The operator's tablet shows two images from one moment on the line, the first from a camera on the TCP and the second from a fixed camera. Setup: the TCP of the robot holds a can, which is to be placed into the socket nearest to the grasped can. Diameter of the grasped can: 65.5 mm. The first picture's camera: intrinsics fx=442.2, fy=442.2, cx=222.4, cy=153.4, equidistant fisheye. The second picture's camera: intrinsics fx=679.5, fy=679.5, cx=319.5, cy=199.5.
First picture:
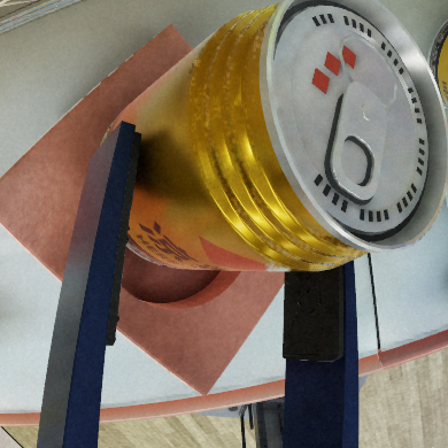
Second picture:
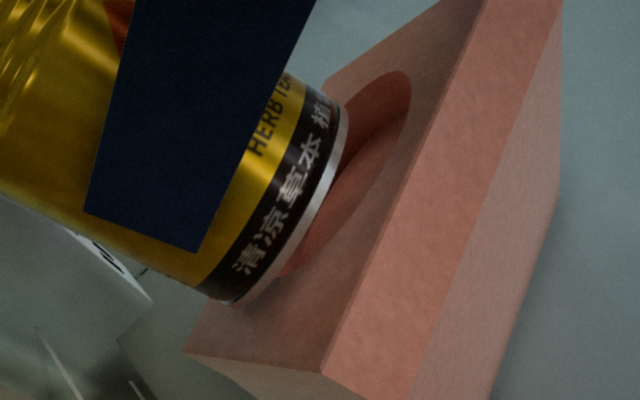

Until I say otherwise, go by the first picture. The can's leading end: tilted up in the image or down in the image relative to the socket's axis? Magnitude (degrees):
4 degrees down
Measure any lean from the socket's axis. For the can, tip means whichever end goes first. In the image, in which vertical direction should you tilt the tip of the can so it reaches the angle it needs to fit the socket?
Up
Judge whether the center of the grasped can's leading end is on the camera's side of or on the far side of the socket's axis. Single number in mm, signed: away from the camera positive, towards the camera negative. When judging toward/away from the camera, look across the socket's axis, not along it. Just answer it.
-2
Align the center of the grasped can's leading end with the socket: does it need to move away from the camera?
Yes
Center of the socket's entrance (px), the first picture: (182, 220)
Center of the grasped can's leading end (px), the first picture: (180, 179)
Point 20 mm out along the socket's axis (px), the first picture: (209, 220)
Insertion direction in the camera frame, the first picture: [-0.54, 0.13, 0.83]
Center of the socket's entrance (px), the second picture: (330, 171)
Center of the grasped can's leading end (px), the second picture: (284, 204)
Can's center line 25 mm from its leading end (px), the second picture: (206, 162)
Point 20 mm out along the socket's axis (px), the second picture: (272, 132)
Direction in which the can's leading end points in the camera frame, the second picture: [0.84, 0.47, 0.28]
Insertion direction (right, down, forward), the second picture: [0.79, 0.53, 0.31]
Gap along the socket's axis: 5 mm
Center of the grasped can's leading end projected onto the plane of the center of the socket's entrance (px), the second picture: (298, 213)
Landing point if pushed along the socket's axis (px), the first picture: (174, 180)
